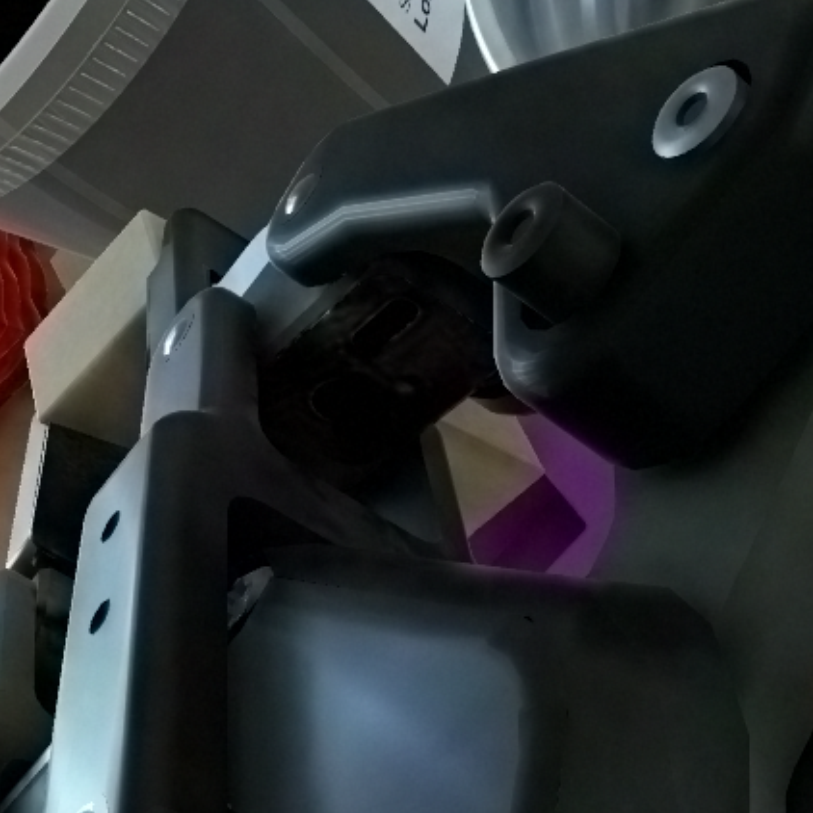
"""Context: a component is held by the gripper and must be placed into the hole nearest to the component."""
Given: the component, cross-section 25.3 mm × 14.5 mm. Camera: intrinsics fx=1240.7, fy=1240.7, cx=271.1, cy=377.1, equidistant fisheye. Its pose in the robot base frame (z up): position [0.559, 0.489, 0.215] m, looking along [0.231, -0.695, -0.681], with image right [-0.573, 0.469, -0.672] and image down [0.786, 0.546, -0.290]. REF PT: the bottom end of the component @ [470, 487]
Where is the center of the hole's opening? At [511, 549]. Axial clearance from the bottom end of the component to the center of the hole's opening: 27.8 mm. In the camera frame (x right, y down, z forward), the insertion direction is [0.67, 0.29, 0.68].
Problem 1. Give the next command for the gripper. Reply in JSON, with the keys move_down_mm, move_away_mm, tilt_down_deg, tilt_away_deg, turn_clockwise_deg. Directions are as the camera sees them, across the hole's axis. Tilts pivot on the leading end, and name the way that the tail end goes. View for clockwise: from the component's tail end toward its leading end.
{"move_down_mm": 7.3, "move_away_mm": 7.2, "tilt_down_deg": 2, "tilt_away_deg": -4, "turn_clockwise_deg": -10}

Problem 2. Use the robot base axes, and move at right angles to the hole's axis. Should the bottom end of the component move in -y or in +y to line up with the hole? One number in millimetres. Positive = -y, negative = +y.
+4.0

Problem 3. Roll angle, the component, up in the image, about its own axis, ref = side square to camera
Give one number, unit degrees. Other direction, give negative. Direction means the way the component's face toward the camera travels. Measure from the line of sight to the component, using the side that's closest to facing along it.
-33

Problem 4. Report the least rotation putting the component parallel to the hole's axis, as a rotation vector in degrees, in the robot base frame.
[-4, 0, 0]

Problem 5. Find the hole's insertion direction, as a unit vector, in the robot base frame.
[0.00, 0.00, -1.00]

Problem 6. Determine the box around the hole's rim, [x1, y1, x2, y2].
[439, 464, 588, 634]

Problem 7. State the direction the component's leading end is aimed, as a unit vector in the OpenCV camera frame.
[0.71, 0.33, 0.63]

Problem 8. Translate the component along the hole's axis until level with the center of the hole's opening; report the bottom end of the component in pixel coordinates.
[557, 522]

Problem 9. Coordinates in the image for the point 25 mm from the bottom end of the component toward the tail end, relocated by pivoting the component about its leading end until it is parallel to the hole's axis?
[374, 448]
